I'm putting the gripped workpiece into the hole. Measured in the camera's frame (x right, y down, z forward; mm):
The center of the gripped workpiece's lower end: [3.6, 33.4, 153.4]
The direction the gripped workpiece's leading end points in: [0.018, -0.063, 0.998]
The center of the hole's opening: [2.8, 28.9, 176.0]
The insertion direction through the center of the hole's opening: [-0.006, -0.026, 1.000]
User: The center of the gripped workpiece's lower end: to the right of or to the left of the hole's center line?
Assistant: right
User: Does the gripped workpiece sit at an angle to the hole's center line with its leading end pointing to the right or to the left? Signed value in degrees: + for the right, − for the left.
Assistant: 1.4
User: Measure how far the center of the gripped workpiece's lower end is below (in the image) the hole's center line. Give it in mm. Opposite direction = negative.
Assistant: 4.0
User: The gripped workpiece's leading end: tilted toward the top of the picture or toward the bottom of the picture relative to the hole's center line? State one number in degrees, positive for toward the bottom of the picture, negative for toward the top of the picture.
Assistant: -2.2
